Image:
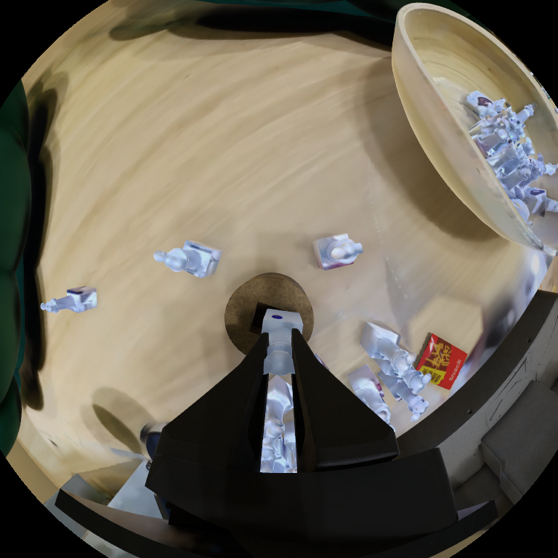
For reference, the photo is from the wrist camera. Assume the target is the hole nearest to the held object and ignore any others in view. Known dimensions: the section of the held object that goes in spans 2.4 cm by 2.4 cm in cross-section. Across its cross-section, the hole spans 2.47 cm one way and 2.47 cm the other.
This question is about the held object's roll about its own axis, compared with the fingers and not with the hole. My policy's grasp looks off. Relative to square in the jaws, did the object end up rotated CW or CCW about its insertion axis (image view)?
CW

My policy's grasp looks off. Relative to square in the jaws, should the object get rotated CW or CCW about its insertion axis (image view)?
CCW

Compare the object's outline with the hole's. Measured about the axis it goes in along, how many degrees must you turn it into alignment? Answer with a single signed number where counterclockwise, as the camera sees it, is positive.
-10 degrees

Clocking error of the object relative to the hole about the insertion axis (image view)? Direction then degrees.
CCW 10 deg

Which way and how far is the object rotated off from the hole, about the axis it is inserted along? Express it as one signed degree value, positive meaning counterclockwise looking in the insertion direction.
+10°

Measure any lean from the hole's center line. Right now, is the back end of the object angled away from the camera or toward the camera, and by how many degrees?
Toward the camera, 3 degrees

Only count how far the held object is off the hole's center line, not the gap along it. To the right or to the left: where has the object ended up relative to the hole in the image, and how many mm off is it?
To the right, 9.7 mm

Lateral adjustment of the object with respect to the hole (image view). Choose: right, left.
Left

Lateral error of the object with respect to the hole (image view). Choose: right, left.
Right
